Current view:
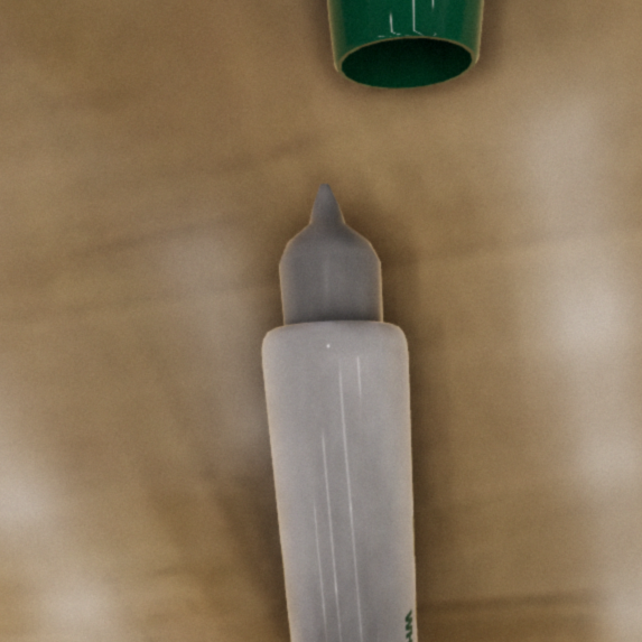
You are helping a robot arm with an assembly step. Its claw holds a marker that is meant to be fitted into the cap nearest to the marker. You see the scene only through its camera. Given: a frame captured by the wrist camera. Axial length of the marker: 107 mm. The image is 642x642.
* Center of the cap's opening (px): (406, 65)
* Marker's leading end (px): (324, 185)
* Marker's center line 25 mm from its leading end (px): (339, 415)
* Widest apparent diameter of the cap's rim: 131 px
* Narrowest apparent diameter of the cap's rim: 49 px
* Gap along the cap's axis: 10.3 mm
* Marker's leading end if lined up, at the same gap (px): (407, 183)
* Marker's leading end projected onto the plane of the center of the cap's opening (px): (316, 66)

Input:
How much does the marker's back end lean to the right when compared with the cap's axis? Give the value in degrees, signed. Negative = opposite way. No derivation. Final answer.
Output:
0.4

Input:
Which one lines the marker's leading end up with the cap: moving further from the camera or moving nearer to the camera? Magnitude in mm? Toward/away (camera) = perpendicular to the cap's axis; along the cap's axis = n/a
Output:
0.6 mm further

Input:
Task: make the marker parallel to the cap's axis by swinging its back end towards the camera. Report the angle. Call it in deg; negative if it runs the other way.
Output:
-9.2
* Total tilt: 9.2°
